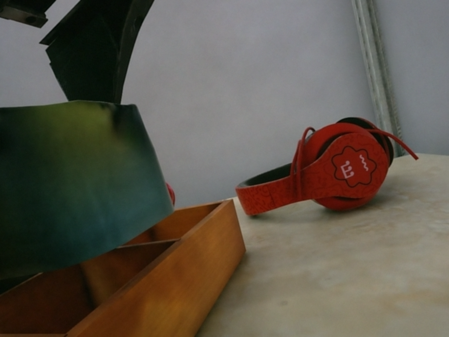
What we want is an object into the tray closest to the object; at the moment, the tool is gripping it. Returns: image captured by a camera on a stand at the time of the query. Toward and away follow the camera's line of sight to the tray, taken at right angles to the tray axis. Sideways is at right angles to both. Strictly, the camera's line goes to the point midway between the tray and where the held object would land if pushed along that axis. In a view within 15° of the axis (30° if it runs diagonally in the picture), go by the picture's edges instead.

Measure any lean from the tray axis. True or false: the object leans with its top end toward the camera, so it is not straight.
False
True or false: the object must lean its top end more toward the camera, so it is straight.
True
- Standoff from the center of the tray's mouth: 17.1 mm
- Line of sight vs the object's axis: 82°
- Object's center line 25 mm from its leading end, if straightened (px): [80, 195]
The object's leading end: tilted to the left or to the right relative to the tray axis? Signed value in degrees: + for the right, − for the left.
1
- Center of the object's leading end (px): [94, 239]
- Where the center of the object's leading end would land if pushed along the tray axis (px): [103, 269]
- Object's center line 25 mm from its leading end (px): [79, 195]
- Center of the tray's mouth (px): [72, 281]
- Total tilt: 3°
